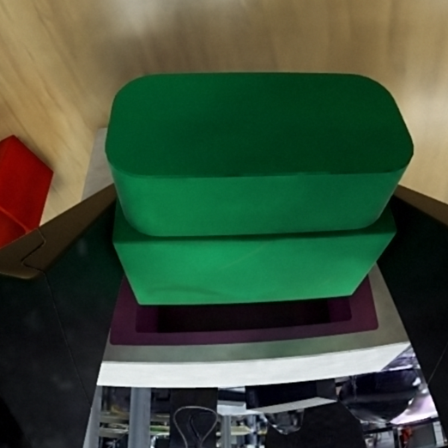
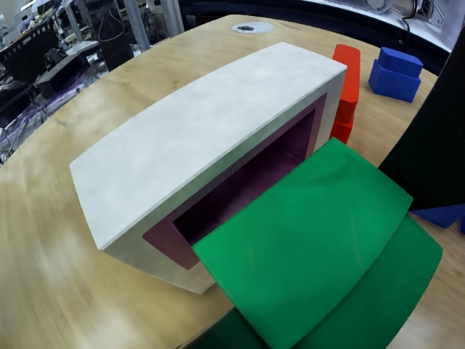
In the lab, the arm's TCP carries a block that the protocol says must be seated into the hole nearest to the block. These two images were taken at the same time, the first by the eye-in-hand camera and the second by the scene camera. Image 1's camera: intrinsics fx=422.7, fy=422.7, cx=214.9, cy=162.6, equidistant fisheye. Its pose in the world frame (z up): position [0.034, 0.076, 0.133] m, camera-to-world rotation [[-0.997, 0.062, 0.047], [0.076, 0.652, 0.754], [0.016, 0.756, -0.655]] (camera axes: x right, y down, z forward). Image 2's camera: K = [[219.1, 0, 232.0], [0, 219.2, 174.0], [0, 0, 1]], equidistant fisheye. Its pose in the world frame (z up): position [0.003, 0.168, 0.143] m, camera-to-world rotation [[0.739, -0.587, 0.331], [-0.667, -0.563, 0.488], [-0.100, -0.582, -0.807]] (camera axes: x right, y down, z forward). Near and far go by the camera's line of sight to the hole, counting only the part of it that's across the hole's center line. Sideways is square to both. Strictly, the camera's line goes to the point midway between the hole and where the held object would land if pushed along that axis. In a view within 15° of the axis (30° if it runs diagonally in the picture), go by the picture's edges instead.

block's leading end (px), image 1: [244, 254]
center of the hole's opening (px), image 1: [241, 278]
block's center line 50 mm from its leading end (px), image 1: [259, 145]
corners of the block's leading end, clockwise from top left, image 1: [143, 213], [334, 207], [352, 295], [137, 304]
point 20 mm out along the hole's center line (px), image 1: [239, 248]
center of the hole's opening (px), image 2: [258, 184]
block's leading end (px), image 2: [273, 206]
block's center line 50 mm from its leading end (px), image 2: [372, 303]
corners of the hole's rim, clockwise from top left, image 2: [170, 223], [316, 107], [303, 163], [200, 256]
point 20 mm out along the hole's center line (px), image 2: [299, 218]
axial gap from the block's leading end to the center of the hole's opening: 9.4 mm
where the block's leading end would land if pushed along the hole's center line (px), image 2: [255, 191]
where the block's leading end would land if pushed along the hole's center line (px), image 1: [244, 268]
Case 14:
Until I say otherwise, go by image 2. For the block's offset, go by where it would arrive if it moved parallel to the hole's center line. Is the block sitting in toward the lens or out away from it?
out
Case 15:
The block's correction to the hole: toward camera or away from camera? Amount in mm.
Toward camera, 2.7 mm.
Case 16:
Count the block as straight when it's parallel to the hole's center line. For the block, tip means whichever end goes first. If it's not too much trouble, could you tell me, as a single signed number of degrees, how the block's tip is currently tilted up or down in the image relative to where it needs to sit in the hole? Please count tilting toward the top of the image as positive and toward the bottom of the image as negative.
+4°
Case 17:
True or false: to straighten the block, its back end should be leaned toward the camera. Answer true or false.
false
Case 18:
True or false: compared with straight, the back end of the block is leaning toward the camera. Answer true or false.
true
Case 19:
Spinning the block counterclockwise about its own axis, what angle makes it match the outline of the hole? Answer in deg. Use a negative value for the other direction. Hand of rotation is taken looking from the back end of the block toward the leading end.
-1
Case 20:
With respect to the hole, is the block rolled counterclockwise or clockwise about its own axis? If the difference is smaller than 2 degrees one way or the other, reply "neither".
neither
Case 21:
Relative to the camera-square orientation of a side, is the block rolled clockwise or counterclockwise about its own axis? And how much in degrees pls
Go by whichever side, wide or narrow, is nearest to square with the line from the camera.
clockwise, 21 degrees
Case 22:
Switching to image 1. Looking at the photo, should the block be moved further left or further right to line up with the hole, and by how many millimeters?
Further left, 1.3 mm
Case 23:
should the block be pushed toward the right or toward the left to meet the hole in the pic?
toward the left
